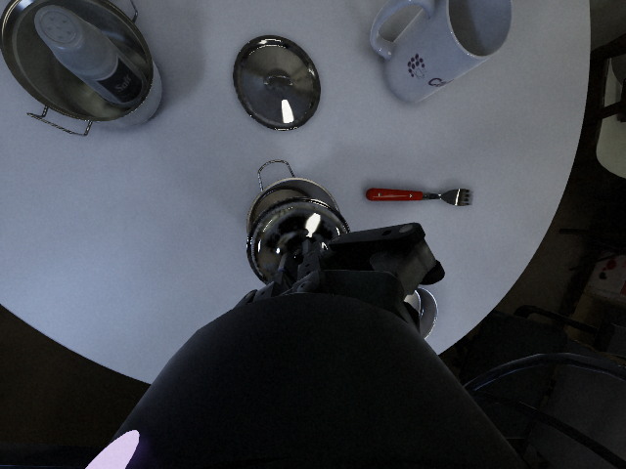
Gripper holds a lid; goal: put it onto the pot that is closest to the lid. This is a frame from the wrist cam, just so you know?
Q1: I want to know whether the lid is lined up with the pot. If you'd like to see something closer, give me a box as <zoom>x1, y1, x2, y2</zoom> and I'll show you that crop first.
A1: <zoom>190, 150, 400, 360</zoom>
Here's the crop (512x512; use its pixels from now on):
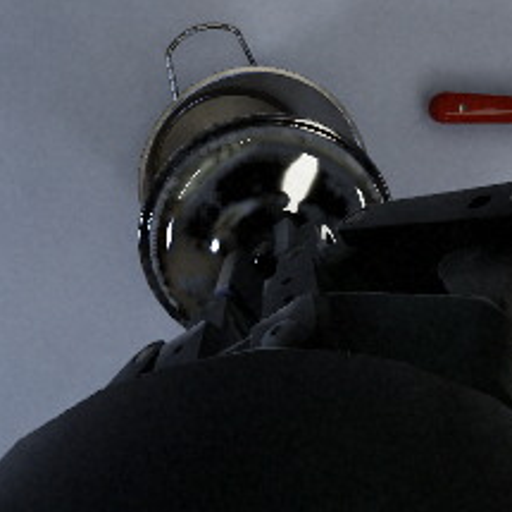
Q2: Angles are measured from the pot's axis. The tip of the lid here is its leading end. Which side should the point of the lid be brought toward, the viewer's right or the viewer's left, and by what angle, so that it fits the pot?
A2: The viewer's left, 8.3°
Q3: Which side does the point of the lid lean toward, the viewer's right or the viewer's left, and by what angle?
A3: The viewer's right, 8.3°
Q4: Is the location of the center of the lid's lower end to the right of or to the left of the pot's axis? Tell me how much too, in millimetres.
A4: left, 0.3 mm
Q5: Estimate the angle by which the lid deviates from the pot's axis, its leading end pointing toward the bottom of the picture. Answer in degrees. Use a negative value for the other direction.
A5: -10.7
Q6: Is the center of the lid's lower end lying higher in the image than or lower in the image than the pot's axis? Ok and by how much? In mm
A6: lower, 18.4 mm
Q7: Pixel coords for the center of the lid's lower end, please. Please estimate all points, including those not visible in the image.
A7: x=270, y=242
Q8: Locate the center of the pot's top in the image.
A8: x=261, y=187
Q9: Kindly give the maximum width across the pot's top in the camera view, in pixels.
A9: 238 px
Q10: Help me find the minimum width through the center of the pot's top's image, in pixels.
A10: 231 px
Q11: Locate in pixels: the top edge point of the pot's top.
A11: x=259, y=64
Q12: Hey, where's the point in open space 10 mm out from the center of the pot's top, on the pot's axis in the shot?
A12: x=266, y=190
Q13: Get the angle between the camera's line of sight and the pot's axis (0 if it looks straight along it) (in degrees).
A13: 12.6 degrees
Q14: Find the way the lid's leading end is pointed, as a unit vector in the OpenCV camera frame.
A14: [-0.12, -0.32, 0.94]
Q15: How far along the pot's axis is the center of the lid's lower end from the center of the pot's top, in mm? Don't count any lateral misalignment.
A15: Unclear from nearly end-on: about 10 to 32 mm. A look from the side would settle it.
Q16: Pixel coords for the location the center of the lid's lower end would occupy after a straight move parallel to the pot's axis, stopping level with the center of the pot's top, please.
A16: x=260, y=232
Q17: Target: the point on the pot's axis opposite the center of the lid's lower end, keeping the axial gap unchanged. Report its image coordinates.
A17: x=271, y=193
